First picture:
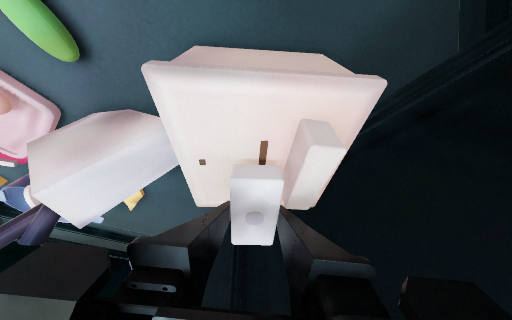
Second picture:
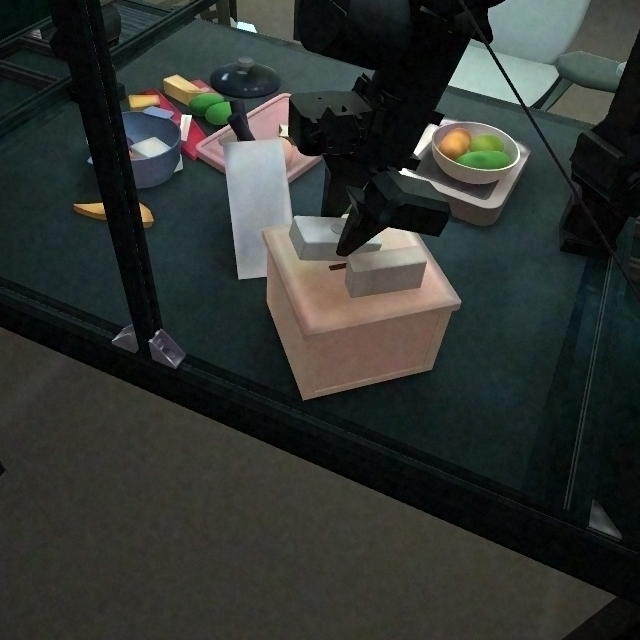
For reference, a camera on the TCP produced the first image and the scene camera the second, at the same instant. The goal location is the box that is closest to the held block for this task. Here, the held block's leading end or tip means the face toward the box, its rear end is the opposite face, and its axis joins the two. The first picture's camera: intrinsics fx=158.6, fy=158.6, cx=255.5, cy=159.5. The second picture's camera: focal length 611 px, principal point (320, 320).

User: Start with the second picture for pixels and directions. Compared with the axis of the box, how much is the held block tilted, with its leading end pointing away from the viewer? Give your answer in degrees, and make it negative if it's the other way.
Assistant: -7
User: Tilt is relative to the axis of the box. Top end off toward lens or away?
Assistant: away
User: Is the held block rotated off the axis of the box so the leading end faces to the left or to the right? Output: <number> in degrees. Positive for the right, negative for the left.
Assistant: -12
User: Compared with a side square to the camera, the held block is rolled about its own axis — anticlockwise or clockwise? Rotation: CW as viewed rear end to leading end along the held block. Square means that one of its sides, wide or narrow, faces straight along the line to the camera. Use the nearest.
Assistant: anticlockwise
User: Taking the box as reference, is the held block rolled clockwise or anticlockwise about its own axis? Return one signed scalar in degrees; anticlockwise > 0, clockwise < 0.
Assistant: 0
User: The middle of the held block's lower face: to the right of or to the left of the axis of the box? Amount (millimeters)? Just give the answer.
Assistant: left, 26.8 mm
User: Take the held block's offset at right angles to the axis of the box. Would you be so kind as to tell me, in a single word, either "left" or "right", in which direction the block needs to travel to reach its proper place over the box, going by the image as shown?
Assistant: right
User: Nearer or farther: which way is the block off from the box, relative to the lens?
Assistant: Nearer
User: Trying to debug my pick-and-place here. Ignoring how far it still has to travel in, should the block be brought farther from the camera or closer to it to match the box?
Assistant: Farther
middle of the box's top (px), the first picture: (260, 164)
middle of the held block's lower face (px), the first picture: (254, 199)
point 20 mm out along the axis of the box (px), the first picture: (262, 180)
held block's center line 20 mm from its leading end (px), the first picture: (254, 216)
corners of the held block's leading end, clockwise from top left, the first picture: (232, 163), (280, 164), (270, 226), (233, 225)
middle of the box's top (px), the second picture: (357, 262)
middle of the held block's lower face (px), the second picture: (331, 248)
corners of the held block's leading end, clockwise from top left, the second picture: (287, 233), (360, 236), (375, 262), (299, 261)
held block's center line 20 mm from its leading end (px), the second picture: (337, 231)
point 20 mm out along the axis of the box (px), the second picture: (360, 247)
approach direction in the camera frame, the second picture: [-0.07, 0.67, 0.74]
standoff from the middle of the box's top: 20.3 mm
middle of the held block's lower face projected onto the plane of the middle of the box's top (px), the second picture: (329, 264)
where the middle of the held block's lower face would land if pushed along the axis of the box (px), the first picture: (253, 182)
